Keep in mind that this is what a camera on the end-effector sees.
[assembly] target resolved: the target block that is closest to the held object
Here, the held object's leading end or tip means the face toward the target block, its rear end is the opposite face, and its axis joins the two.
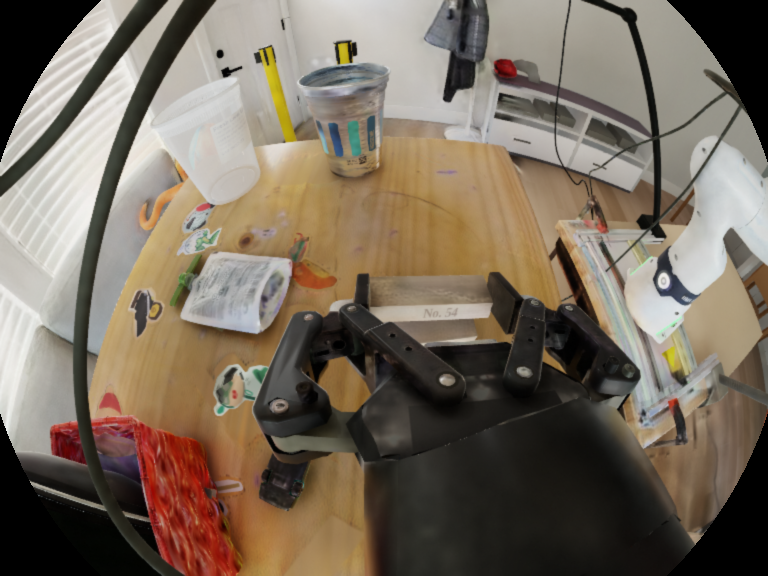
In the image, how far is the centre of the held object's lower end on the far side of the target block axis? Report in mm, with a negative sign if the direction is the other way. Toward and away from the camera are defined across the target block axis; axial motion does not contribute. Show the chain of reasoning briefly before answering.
Leading end at (427, 305), target block at (421, 326)
Gap along the axis ≈ 16.8 mm
Pushed straight on, it lands at (425, 316)
Its miss has a component of 10.6 px further from the camera
Scale that way ≈ 1.34 px/mm
Offset = 10.6 / 1.34 = 7.9 mm
=> 7.9
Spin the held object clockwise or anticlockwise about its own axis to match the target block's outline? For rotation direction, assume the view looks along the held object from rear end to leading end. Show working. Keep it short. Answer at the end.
Across its leading end, its midline runs from (367, 307) to (483, 303)
Matched to the target block, that would run from (367, 309) to (482, 301)
So it's rolled about 3° clockwise
=> Anticlockwise
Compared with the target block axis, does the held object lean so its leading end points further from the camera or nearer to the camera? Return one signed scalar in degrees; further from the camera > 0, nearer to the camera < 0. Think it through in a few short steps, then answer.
If it were straight, the held object would be seen about 28° from end-on
It's seen about 42° from end-on
Its rear end leans 42 - 28 = 14° further from the camera, so its leading end points nearer to the camera
=> -14
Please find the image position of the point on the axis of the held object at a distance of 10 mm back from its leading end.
(429, 294)
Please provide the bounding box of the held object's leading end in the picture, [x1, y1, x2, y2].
[367, 290, 488, 322]
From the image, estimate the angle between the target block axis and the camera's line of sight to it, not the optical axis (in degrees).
23°
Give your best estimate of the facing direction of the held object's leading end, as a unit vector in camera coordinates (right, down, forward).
[-0.02, 0.70, 0.71]
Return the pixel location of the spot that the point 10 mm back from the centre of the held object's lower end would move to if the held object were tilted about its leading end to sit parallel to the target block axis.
(429, 297)
